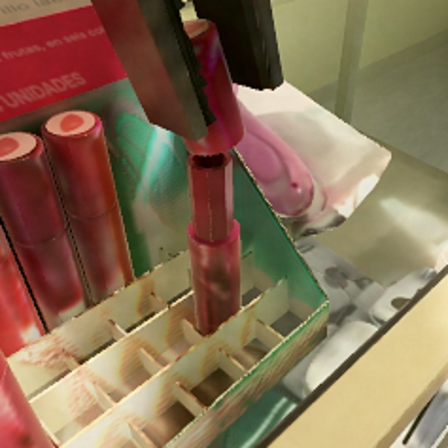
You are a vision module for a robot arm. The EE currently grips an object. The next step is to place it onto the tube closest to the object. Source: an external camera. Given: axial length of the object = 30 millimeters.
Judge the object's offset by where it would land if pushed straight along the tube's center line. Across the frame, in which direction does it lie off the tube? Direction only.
right
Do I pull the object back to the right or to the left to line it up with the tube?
left
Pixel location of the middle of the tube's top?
(209, 158)
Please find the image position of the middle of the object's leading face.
(216, 138)
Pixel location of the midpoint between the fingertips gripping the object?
(215, 99)
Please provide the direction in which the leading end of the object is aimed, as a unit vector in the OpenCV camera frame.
[0.21, 0.75, 0.63]
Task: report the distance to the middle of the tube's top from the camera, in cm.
14.5 cm
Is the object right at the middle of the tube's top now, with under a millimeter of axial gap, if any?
No
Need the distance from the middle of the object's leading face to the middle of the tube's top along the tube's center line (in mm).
6.9 mm
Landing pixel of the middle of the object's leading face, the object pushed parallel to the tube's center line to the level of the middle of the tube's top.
(217, 159)
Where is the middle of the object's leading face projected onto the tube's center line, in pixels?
(208, 137)
